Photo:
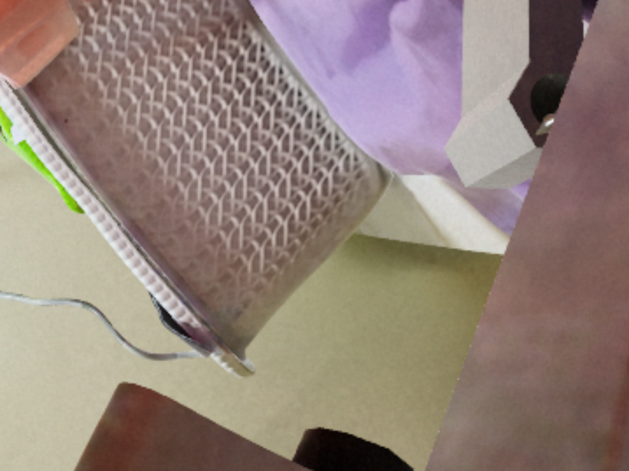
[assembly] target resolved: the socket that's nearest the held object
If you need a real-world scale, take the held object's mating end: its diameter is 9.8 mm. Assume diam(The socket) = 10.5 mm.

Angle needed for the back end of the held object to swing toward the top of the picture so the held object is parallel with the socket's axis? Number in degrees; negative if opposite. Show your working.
Leading end at (536, 134)
10 mm back along its center line: (563, 113)
If it were straight, that would be at (558, 120)
The difference has a component of 8.1 px toward the top of the picture
At about 6.28 px/mm, that's 8.1 / 6.28 = 1.3 mm
Its back end leans asin(1.3 / 10) = 7° that way, so its leading end points toward the bottom of the picture
Answer: -7
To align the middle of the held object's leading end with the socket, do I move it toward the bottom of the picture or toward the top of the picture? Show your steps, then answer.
Leading end at (536, 134), socket at (559, 102)
Gap along the axis ≈ 2.8 mm
Pushed straight in, it lands at (530, 137)
Its miss has a component of 39.2 px toward the bottom of the picture
Scale that way ≈ 5.73 px/mm
Offset = 39.2 / 5.73 = 6.8 mm
Answer: up
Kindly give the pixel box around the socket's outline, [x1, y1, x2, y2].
[530, 73, 588, 133]
